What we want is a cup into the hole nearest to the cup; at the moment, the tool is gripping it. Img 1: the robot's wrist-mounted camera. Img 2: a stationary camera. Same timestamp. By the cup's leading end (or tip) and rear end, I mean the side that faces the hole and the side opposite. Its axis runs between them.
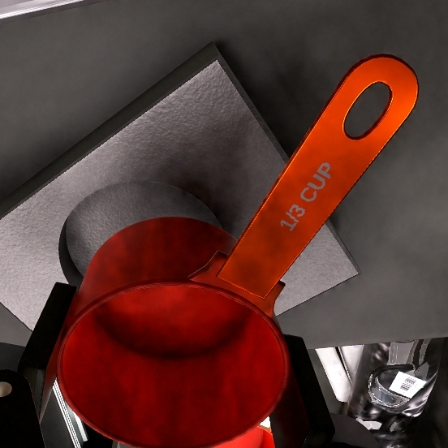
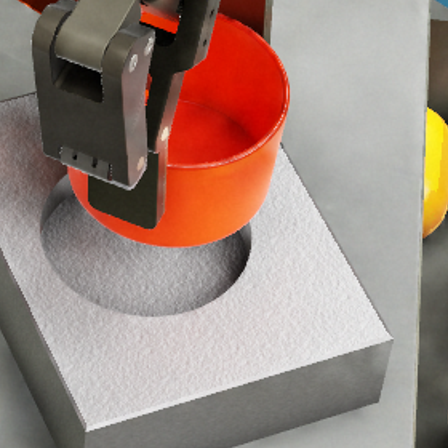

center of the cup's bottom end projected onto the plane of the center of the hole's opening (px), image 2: (164, 206)
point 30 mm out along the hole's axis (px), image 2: (153, 167)
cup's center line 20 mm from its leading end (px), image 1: (172, 328)
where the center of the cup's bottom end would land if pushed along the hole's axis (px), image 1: (172, 265)
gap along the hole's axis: 15.6 mm

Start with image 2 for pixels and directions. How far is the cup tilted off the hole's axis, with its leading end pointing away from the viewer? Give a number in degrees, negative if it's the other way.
-1
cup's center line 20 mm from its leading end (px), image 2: (174, 129)
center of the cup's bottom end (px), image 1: (172, 290)
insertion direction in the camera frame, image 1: [0.03, -0.46, 0.89]
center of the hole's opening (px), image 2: (146, 231)
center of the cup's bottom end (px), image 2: (168, 173)
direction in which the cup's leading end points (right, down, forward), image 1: [0.01, -0.46, 0.89]
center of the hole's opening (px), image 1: (143, 258)
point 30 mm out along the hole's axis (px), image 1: (136, 309)

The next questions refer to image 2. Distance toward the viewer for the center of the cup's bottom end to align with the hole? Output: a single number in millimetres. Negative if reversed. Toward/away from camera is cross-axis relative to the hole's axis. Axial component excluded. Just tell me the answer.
+10.7
